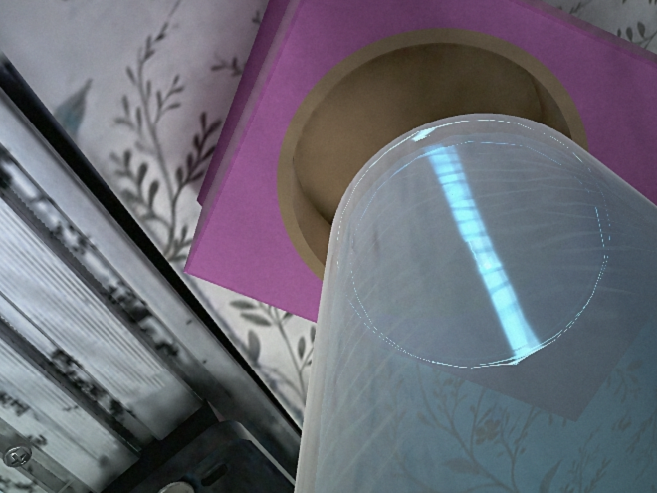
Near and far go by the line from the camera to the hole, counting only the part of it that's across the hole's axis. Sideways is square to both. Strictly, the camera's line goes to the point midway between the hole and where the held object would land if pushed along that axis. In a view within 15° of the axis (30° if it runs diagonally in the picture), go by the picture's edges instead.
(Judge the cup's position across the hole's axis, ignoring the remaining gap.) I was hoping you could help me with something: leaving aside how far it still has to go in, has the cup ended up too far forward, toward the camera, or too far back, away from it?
back

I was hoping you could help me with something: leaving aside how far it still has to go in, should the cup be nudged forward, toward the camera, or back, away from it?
forward

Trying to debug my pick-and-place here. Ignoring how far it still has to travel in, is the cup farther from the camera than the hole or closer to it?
Farther

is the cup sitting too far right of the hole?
yes

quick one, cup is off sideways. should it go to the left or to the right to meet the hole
to the left

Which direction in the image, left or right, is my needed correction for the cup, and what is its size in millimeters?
Left, 3 mm
